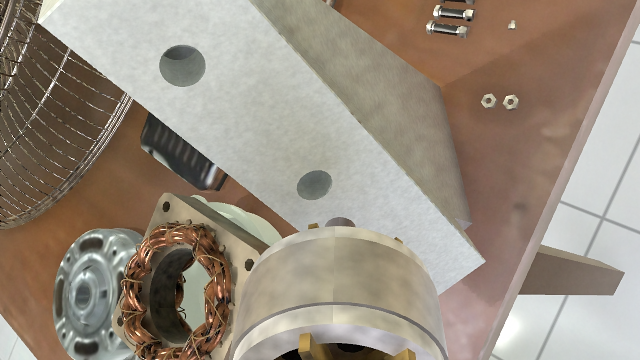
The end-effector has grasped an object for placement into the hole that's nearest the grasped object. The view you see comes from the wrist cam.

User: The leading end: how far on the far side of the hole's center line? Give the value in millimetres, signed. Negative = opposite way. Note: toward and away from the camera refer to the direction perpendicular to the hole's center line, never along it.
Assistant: -2.3

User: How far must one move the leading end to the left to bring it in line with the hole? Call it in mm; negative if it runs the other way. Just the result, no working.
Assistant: +1.5

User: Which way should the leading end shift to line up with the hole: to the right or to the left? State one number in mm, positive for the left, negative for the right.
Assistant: +1.5

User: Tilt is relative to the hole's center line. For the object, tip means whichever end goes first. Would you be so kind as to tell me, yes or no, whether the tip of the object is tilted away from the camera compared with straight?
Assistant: Yes

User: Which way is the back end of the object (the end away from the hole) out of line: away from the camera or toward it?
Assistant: Toward it

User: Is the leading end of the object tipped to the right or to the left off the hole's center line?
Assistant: Right

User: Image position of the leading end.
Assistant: (340, 229)

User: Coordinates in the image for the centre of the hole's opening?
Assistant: (314, 185)

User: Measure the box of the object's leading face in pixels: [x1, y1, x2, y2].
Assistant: [324, 216, 356, 241]

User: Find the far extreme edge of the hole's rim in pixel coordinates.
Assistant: (320, 198)

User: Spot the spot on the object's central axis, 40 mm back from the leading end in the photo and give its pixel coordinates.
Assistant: (338, 334)

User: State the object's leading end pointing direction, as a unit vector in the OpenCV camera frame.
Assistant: [0.04, -0.60, 0.80]

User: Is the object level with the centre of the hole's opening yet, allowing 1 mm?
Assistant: No

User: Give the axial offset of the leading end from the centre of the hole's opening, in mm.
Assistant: 26.9 mm

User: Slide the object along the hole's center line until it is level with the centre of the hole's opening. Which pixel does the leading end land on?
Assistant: (316, 179)

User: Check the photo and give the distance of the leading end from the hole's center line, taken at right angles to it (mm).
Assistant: 2.8 mm
